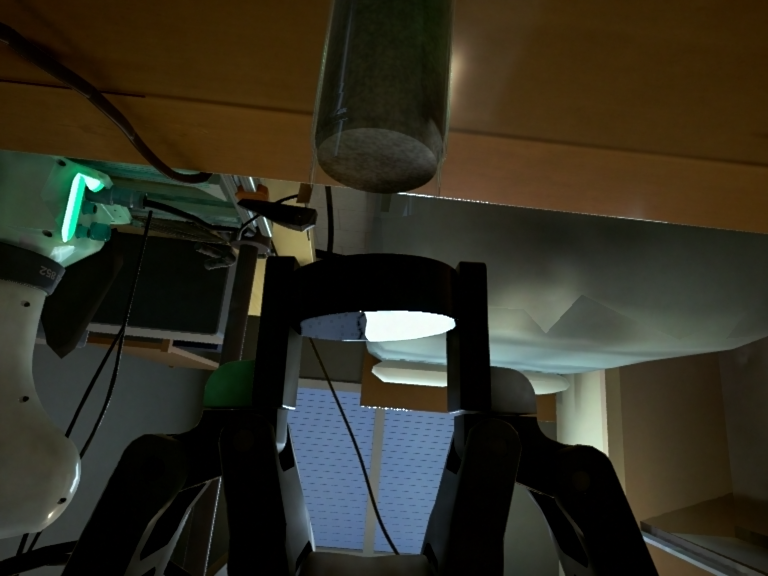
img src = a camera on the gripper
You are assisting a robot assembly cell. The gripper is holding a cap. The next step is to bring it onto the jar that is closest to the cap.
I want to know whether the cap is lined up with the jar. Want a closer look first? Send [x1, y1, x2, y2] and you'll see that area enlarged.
[210, 0, 540, 330]
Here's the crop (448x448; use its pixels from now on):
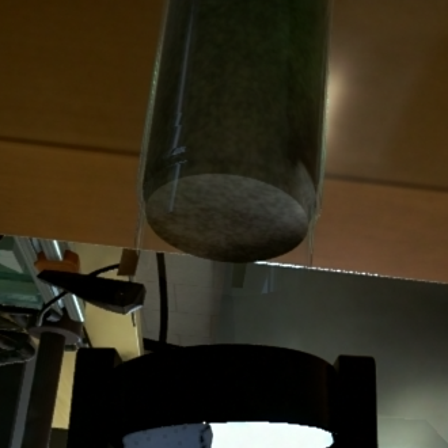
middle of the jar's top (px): [226, 223]
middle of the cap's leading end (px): [222, 380]
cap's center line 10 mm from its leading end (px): [223, 430]
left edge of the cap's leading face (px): [107, 382]
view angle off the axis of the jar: 59°
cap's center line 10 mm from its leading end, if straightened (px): [217, 430]
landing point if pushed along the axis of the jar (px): [239, 208]
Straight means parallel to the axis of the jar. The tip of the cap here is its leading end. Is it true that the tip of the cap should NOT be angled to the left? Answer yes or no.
yes
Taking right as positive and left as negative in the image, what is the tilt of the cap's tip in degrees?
-7°
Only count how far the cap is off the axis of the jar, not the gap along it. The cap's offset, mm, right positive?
2.4 mm
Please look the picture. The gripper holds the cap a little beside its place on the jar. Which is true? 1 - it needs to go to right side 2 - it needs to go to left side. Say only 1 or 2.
2
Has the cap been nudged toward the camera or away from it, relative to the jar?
Toward it
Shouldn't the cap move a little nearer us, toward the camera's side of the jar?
No
